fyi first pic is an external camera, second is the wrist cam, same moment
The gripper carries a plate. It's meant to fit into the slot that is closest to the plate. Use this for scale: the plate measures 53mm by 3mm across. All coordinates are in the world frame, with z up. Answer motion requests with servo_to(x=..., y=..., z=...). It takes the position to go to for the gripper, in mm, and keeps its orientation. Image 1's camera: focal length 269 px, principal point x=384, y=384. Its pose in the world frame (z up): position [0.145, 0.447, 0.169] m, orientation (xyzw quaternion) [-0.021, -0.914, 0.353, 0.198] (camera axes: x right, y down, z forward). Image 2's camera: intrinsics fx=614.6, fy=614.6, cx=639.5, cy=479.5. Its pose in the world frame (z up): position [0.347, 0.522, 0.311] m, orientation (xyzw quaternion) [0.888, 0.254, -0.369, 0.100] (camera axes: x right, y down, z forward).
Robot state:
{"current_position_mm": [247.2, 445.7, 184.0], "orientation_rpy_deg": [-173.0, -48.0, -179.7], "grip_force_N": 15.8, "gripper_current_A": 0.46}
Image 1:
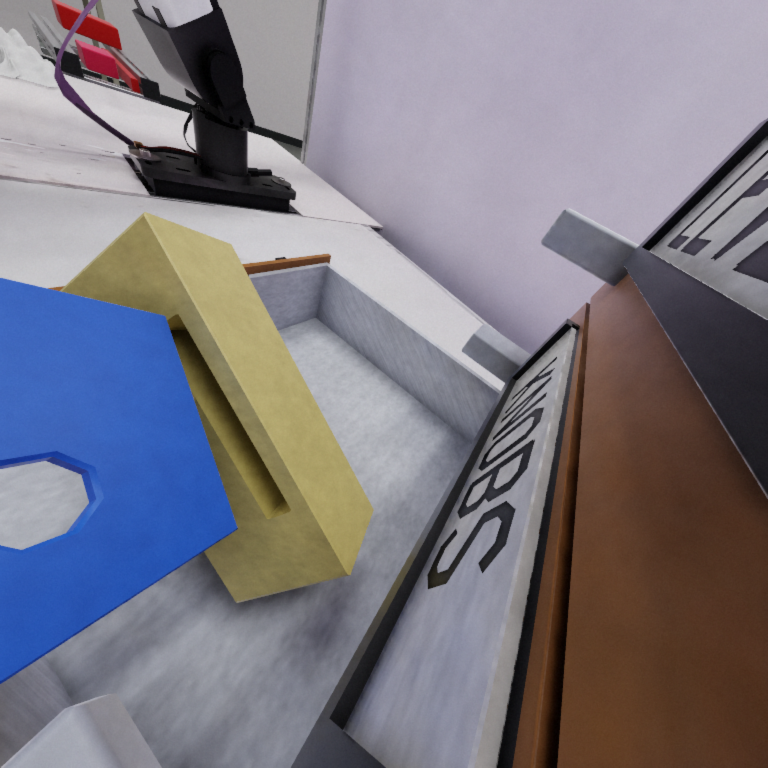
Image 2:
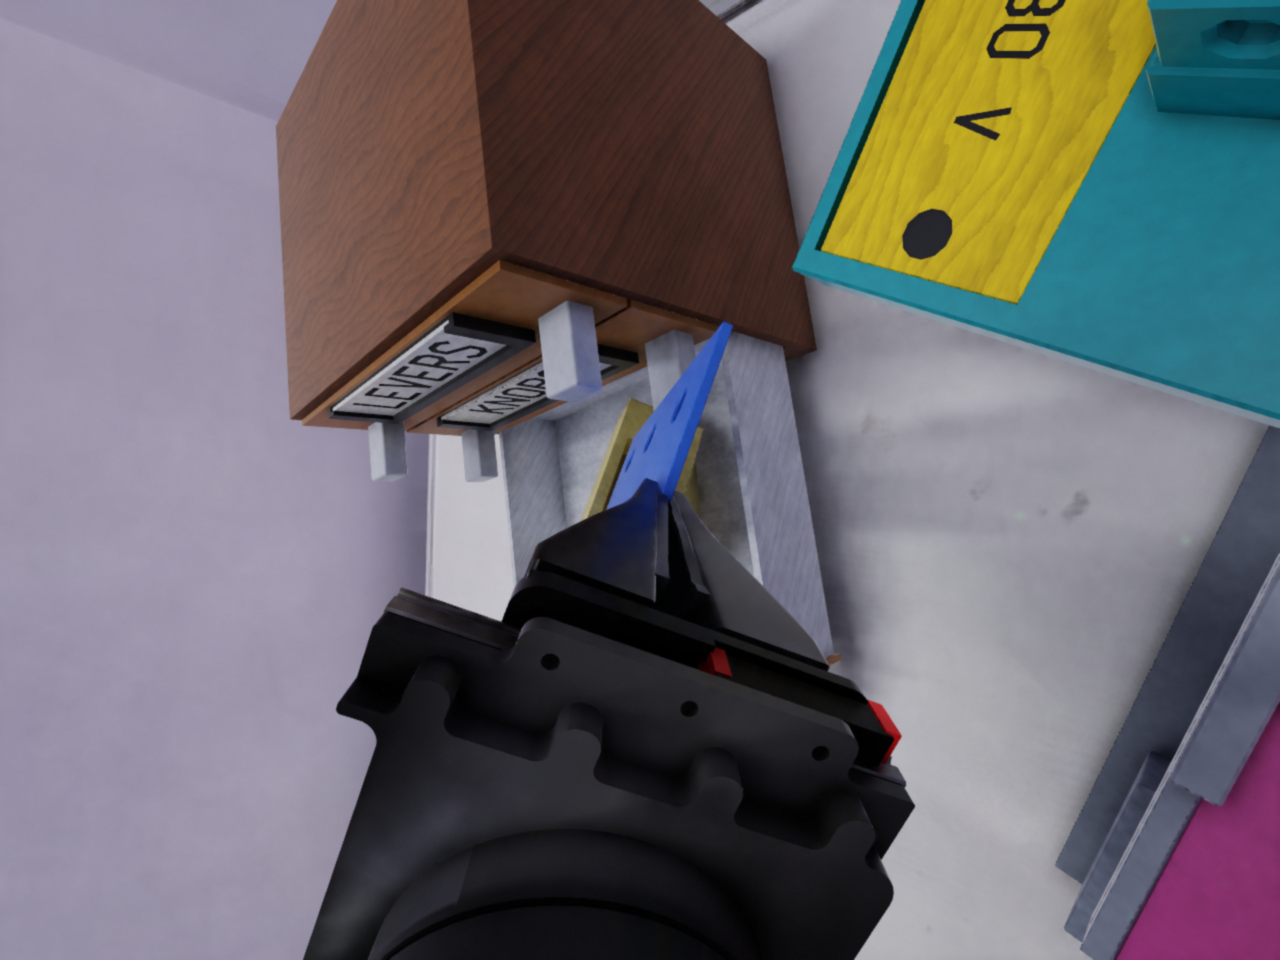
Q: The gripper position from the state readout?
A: [247.2, 445.7, 184.0]
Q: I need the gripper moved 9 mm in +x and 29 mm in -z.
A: servo_to(x=256.2, y=445.7, z=155.0)
